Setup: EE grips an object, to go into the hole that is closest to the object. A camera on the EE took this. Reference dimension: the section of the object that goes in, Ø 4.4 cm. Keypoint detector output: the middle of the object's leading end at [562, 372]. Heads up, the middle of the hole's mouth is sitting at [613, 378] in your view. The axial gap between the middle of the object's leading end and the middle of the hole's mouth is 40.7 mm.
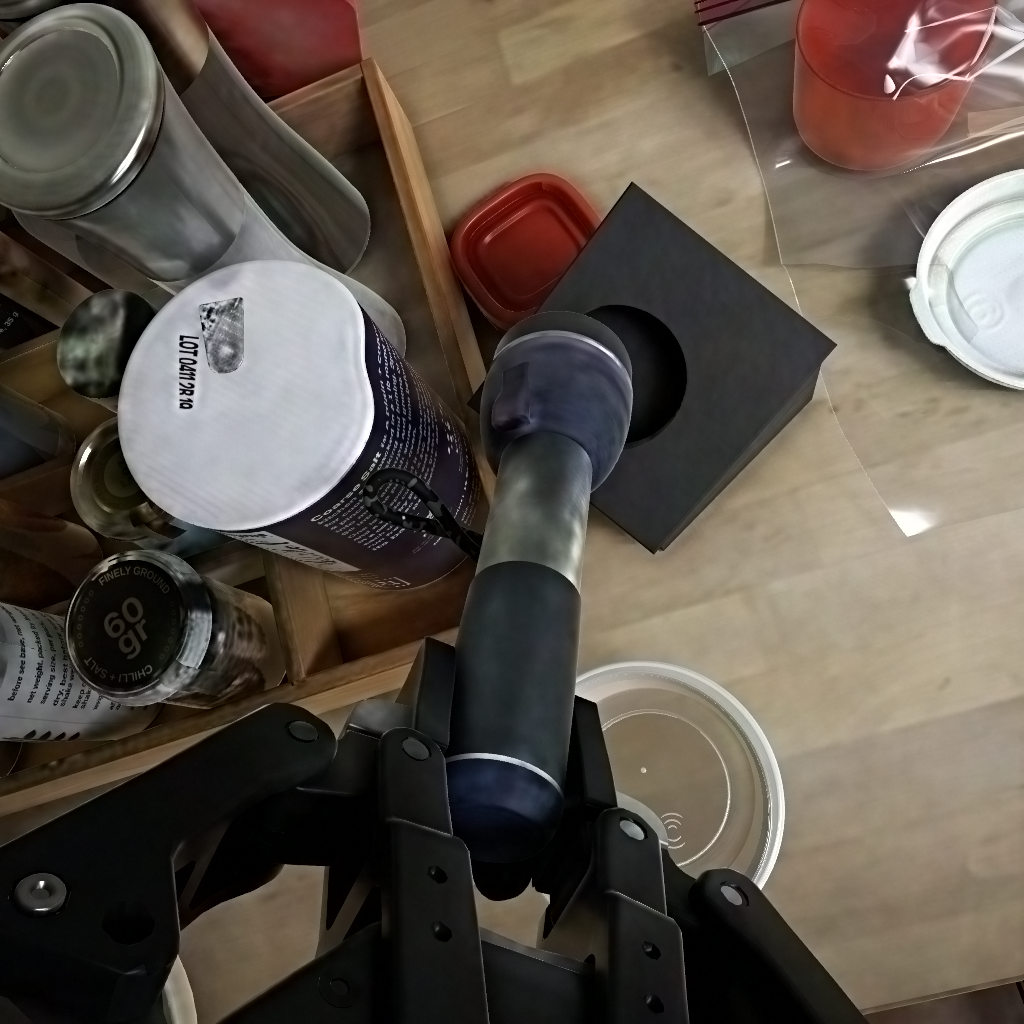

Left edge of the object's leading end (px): [492, 372]
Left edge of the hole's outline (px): [542, 377]
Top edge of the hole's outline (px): [615, 304]
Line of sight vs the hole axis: 7°
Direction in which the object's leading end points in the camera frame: [0.14, -0.67, 0.73]
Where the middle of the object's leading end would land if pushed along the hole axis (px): [579, 362]

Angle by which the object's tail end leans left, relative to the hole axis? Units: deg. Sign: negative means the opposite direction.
-2

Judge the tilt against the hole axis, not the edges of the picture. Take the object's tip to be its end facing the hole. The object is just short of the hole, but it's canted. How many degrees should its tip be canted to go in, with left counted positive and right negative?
-2°

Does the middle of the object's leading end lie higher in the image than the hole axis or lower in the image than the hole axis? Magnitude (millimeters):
5 mm higher

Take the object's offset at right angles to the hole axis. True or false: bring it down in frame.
True

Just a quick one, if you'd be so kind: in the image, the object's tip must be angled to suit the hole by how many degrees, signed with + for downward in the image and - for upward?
+29°
